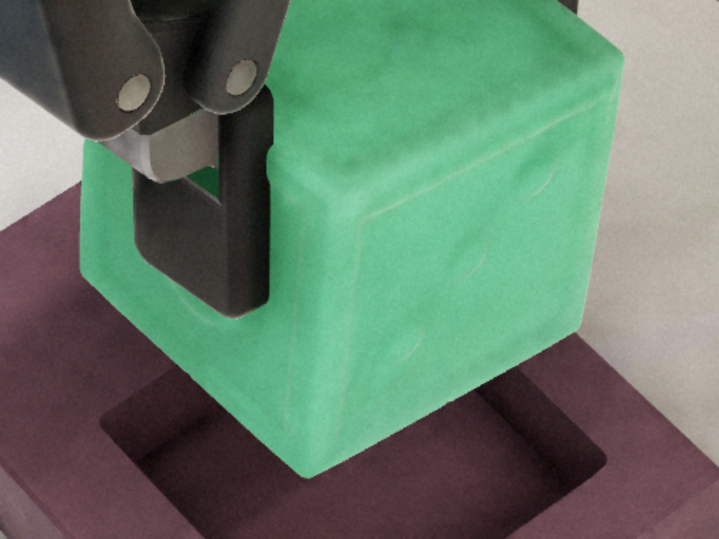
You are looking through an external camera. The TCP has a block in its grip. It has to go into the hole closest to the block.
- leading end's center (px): (329, 303)
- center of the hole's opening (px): (352, 440)
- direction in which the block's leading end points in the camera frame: [-0.05, 0.75, 0.66]
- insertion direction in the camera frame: [0.04, 0.62, 0.78]
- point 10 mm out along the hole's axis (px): (350, 402)

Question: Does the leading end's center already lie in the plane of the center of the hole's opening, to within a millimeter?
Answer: no
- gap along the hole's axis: 34.3 mm
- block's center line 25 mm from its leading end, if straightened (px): (323, 198)
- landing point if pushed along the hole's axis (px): (336, 435)

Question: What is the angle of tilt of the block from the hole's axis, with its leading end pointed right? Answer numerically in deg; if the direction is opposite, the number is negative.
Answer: -6

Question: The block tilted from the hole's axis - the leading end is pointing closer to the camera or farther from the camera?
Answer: closer

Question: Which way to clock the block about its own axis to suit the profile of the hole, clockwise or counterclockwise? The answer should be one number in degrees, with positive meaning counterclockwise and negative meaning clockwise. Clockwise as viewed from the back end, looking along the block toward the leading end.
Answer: -1

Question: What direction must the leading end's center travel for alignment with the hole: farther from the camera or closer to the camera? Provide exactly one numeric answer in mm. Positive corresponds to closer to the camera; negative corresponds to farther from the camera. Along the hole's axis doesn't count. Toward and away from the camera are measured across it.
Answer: 1.0
